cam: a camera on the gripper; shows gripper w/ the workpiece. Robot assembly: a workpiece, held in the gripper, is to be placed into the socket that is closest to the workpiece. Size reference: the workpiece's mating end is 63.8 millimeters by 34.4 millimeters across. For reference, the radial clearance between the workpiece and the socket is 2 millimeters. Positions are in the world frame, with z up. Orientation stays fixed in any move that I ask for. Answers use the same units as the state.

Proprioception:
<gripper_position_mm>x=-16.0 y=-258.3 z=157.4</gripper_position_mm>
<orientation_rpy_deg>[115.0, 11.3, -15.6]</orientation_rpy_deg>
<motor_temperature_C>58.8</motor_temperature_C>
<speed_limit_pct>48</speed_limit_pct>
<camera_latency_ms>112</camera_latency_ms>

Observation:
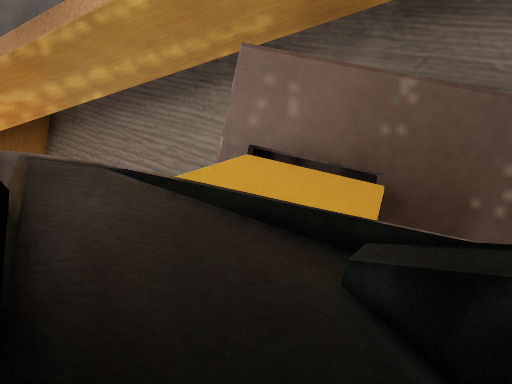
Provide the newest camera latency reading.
112 ms
